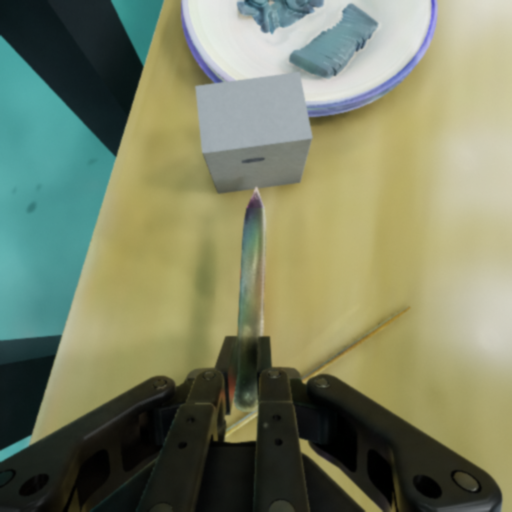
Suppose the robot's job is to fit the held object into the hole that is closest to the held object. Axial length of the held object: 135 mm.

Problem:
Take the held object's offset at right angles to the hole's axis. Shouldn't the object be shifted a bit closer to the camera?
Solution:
Yes
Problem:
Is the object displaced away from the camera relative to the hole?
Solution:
Yes
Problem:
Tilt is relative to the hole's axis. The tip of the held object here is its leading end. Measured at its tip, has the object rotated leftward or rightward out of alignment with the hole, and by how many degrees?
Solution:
Rightward, 10°
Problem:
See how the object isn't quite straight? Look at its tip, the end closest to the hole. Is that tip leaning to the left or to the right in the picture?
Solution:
Right
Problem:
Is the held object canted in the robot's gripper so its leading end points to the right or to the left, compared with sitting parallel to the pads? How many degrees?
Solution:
3 deg right
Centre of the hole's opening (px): (253, 160)
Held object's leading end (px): (256, 186)
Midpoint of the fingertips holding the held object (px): (248, 352)
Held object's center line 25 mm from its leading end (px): (254, 222)
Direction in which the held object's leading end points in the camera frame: [0.04, -0.97, 0.22]
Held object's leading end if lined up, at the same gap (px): (256, 184)
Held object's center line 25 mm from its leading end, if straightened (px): (261, 222)
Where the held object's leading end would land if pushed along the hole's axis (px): (253, 163)
